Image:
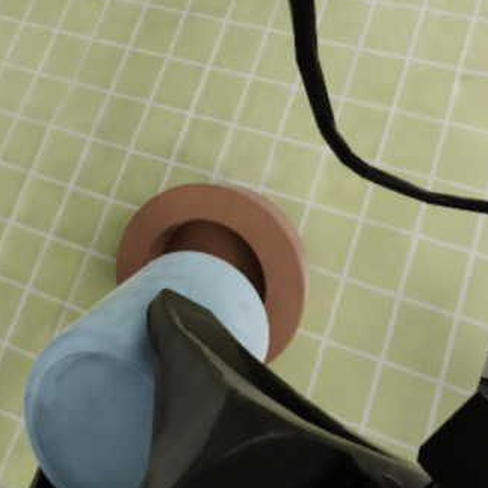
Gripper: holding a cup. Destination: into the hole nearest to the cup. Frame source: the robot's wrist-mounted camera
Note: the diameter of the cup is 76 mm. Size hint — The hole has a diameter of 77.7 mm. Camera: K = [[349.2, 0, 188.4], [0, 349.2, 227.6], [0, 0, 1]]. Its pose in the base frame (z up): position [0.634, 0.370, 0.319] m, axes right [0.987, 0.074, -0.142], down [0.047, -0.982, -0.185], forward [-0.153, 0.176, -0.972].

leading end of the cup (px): (191, 326)
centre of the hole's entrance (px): (200, 284)
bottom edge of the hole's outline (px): (199, 345)
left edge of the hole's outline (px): (142, 277)
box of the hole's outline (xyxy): [143, 219, 265, 346]
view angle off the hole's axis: 26°
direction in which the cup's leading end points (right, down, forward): [0.31, -0.08, 0.95]
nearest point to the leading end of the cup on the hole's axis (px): (175, 303)
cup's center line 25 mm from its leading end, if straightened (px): (169, 349)
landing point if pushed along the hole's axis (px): (213, 303)
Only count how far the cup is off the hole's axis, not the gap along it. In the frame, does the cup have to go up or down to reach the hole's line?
It has to go up in the frame.
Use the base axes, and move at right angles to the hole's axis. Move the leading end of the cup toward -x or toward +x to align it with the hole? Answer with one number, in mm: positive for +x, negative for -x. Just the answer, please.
-9
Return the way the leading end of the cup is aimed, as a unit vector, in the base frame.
[0.15, 0.27, -0.95]
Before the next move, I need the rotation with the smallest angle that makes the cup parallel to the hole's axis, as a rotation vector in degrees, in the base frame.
[3, -4, -1]
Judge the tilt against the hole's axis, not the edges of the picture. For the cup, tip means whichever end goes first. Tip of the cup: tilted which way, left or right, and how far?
4° to the left
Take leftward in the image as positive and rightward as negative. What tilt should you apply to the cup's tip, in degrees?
-4°
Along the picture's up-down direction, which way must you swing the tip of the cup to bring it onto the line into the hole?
Upward
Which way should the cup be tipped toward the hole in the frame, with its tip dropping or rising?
rising
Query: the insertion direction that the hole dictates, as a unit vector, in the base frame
[0.23, 0.31, -0.92]
